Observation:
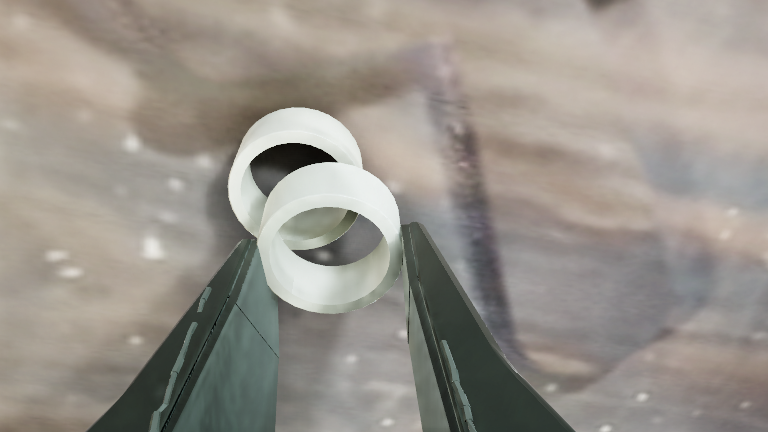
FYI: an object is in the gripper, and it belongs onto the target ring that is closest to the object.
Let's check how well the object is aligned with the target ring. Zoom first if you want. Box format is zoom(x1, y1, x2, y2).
zoom(190, 90, 500, 400)
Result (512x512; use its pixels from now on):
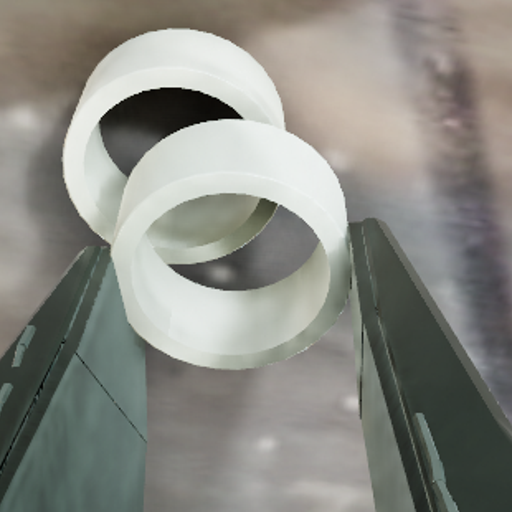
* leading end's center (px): [234, 218]
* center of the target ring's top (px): [175, 171]
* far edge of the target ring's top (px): [167, 266]
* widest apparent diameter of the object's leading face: 224 px
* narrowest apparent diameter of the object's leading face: 188 px
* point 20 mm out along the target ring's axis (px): [157, 287]
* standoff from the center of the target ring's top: 2.6 mm
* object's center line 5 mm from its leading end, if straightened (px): [233, 245]
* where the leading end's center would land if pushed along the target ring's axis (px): [234, 205]
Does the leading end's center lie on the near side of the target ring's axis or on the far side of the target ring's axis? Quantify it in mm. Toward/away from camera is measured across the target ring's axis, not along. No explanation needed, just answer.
3.0 mm to the far side
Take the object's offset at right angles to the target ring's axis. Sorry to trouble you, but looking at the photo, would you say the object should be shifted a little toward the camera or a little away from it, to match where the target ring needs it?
toward
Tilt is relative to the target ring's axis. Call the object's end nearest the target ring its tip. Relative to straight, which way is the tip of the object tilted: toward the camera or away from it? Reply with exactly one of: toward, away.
toward
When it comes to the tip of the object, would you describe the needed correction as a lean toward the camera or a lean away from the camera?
Away
